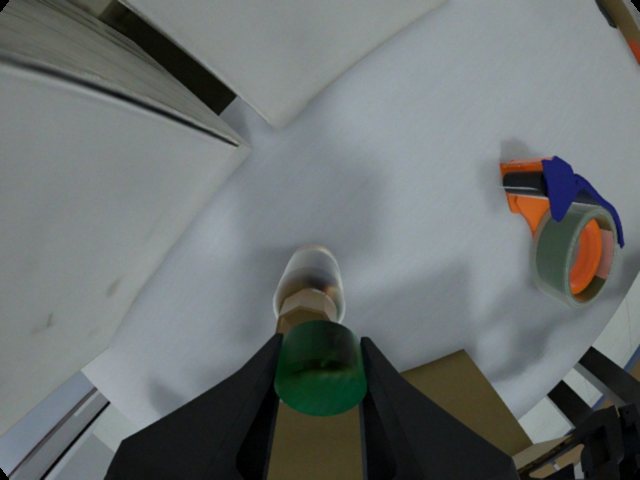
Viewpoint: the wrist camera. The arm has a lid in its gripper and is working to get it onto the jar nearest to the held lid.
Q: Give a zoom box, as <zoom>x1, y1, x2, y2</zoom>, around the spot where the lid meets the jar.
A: <zoom>250, 250, 430, 430</zoom>
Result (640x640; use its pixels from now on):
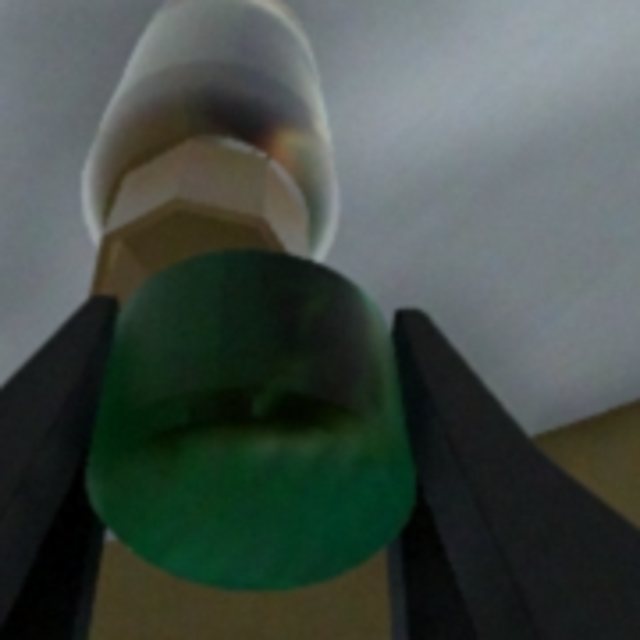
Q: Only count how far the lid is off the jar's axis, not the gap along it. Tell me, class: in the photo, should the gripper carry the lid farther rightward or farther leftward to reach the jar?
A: It should carry it farther leftward.
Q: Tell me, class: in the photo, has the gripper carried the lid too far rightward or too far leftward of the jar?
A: It has carried it too far rightward.
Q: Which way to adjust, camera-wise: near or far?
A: Near.
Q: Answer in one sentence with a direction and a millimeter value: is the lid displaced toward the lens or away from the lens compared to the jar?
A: It is displaced 3.1 mm away from the lens.
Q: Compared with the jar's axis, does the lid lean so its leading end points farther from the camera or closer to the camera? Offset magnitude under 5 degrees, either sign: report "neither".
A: Closer
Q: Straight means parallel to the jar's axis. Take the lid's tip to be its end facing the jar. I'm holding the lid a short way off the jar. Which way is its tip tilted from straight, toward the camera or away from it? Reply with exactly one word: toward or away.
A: toward
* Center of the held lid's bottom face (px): (252, 358)
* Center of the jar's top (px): (196, 300)
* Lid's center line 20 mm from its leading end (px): (247, 491)
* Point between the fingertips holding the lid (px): (255, 342)
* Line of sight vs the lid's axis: 42 degrees
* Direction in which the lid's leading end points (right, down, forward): [0.03, -0.32, 0.95]
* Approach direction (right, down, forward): [0.03, -0.19, 0.98]
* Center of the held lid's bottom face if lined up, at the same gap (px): (192, 329)
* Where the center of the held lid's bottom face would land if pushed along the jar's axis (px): (254, 328)
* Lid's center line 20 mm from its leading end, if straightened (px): (247, 472)
